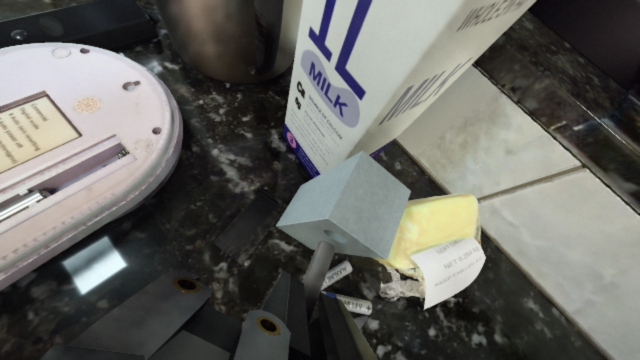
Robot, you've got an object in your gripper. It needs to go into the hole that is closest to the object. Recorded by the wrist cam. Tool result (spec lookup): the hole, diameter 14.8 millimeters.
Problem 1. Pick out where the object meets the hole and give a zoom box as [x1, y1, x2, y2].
[260, 190, 380, 310]
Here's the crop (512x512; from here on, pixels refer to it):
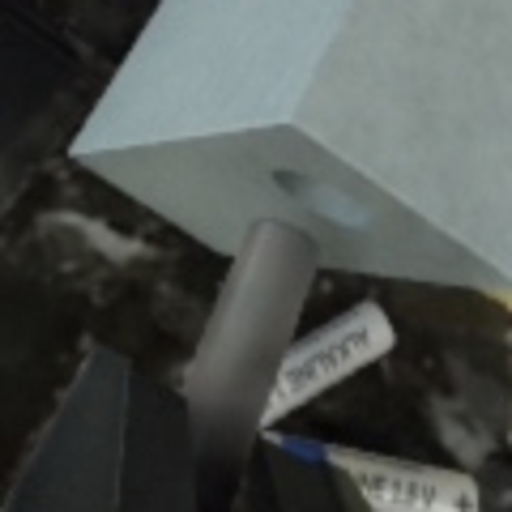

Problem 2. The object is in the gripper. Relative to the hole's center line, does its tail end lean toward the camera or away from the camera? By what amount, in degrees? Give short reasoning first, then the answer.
If it were straight, the object would be seen about 78° from end-on
It's seen about 69° from end-on
Its tail end leans 78 - 69 = 9° toward the camera, so its leading end points away from the camera
=> toward, 9 degrees

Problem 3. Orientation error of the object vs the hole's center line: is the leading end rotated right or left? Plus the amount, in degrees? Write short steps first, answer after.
Leading end at (286, 234)
20 mm back along its center line: (229, 383)
If it were straight, that would be at (215, 380)
The difference has a component of 14.3 px right
At about 8.27 px/mm, that's 14.3 / 8.27 = 1.7 mm
Its tail end leans asin(1.7 / 20) = 5° that way, so its leading end points left
=> left, 5 degrees

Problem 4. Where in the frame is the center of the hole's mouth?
(322, 199)

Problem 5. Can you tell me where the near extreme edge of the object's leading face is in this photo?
(292, 221)

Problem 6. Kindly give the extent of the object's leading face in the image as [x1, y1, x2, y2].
[251, 214, 322, 254]

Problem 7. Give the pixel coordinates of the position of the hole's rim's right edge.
(374, 227)

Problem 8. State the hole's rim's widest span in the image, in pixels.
115 px

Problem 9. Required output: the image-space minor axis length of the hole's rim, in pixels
29 px

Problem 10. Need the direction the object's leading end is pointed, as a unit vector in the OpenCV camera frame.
[0.37, -0.73, 0.58]

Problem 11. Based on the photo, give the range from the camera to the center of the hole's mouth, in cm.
12.6 cm

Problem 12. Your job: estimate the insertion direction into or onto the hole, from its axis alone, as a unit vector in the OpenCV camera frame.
[0.46, -0.78, 0.43]

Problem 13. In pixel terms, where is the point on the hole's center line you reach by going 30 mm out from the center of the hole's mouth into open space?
(212, 428)

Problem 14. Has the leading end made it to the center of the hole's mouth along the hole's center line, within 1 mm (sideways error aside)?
no

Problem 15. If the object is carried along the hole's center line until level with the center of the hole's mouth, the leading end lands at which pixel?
(303, 200)
